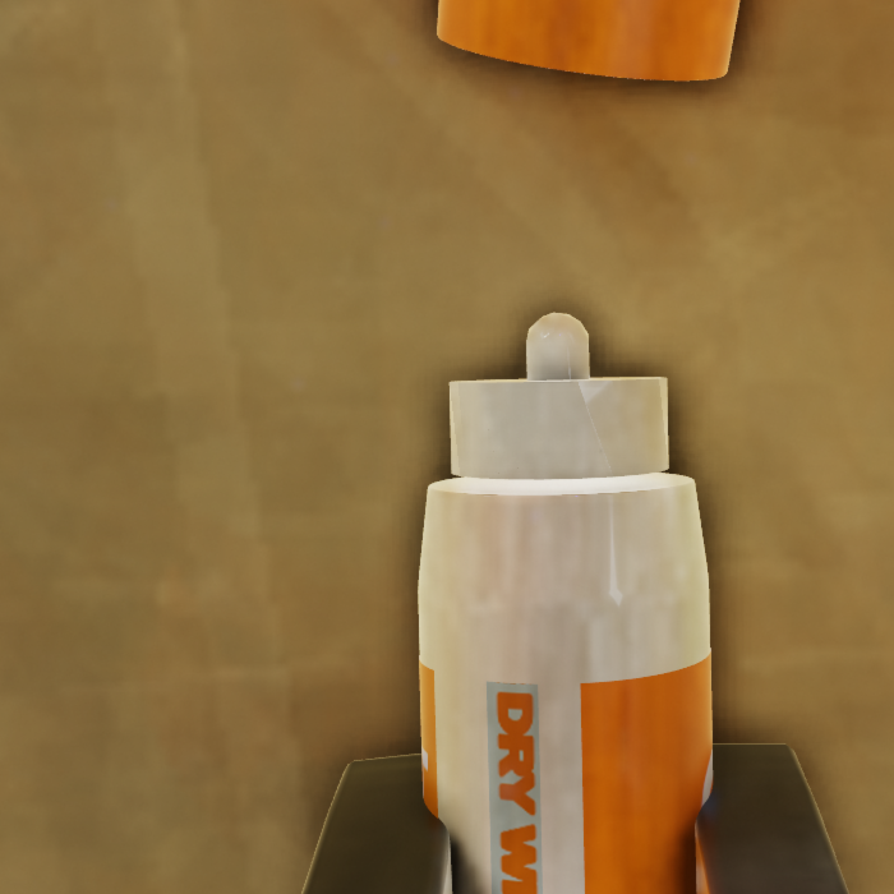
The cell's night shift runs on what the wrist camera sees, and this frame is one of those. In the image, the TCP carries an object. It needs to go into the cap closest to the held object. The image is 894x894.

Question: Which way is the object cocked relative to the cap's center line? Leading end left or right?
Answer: Left
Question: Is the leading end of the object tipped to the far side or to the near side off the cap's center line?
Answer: Far side
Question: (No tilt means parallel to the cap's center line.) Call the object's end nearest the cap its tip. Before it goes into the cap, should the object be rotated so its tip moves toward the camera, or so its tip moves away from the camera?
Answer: It should be rotated so its tip moves toward the camera.
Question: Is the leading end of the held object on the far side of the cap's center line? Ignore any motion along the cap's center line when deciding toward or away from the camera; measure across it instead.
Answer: Yes
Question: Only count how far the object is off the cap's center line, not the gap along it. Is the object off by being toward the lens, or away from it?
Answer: Away from the lens, 3 mm.
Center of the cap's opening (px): [583, 51]
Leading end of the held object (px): [557, 312]
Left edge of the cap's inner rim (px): [451, 34]
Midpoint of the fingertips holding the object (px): [572, 887]
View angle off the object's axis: 89°
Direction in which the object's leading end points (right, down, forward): [-0.02, -1.00, -0.06]
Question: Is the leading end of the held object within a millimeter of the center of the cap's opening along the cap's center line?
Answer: No
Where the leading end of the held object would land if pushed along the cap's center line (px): [589, 46]
